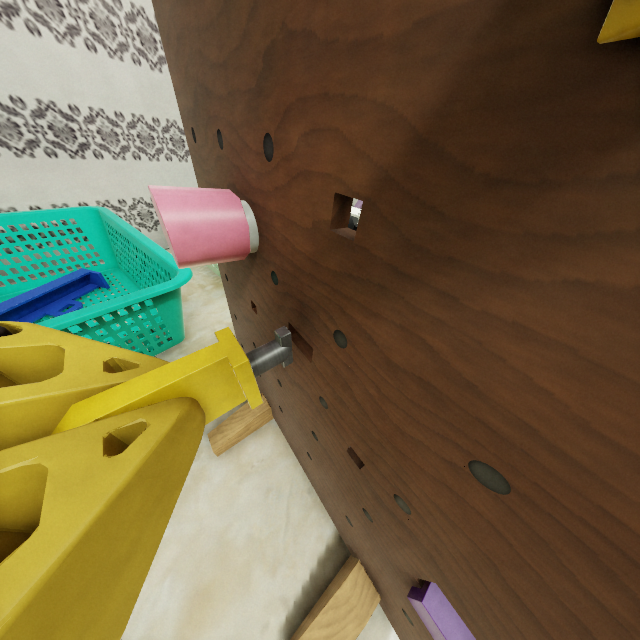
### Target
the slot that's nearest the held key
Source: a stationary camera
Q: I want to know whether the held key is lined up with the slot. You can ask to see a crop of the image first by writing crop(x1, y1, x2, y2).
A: crop(130, 190, 390, 450)
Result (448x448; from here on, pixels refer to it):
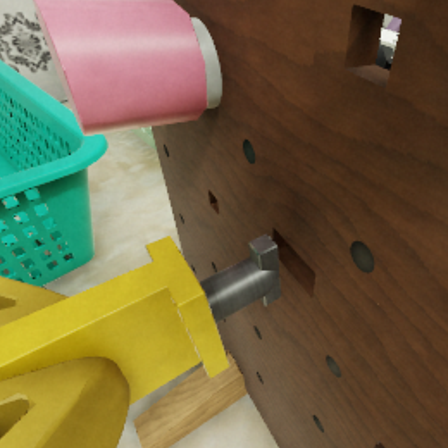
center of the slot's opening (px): (292, 261)
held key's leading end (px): (274, 266)
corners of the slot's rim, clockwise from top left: (273, 227), (316, 274), (313, 298), (273, 251)
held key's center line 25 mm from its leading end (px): (141, 337)
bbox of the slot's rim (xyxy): [273, 227, 316, 298]
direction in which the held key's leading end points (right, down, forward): [0.79, -0.39, 0.48]
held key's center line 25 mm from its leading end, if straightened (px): (137, 331)
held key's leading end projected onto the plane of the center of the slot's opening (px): (312, 249)
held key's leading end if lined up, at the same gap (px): (258, 278)
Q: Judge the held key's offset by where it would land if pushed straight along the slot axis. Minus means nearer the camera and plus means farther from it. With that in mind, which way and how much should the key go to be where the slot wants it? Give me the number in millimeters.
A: +12.5 mm
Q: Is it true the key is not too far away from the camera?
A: Yes
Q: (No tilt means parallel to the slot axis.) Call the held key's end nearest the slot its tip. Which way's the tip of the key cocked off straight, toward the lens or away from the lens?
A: Toward
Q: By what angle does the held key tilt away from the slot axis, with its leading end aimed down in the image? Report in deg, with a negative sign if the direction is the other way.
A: -2
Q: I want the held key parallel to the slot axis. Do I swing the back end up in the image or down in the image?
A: up
